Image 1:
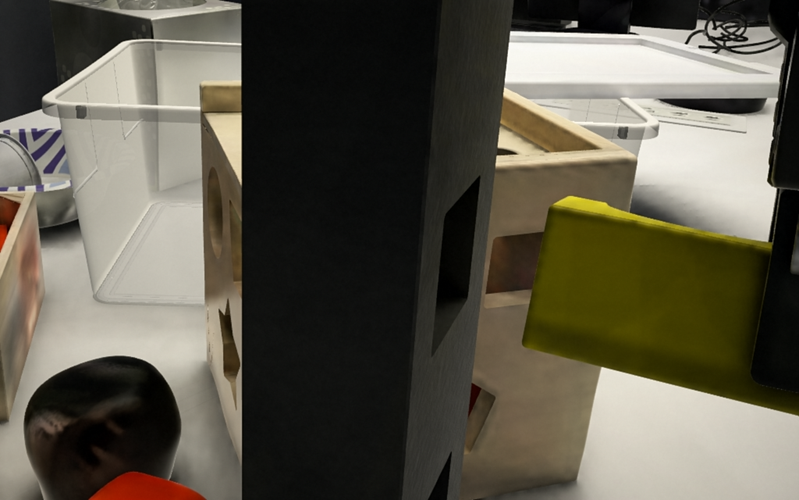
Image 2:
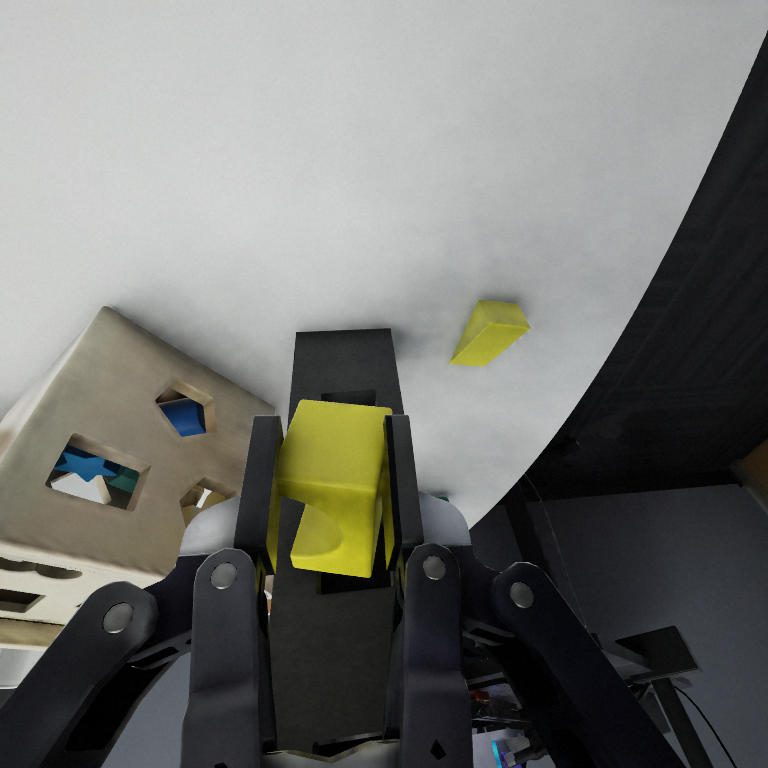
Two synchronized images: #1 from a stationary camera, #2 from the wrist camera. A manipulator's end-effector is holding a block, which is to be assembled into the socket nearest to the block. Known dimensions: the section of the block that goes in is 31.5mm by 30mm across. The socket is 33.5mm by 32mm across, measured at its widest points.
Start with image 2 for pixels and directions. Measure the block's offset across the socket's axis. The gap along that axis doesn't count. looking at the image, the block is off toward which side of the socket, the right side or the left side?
the left side

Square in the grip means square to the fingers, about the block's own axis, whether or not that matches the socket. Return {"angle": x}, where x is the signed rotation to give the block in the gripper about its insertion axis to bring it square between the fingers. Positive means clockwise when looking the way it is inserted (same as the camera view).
{"angle": -12.8}

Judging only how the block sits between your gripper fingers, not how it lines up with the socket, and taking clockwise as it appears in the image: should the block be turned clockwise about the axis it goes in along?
No

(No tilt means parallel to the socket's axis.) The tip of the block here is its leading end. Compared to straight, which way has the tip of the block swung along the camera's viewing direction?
Toward the camera

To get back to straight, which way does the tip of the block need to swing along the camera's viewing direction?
Away from the camera

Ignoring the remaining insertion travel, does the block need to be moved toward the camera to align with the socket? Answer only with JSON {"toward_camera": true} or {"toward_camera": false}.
{"toward_camera": false}

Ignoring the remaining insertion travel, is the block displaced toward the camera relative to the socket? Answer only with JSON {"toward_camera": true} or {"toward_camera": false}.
{"toward_camera": true}

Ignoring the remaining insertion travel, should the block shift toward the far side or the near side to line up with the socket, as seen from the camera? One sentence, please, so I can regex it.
It should shift toward the far side.

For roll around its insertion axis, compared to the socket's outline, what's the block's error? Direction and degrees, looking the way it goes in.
Clockwise 13.1°

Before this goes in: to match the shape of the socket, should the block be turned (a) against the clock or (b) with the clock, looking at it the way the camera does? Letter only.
a
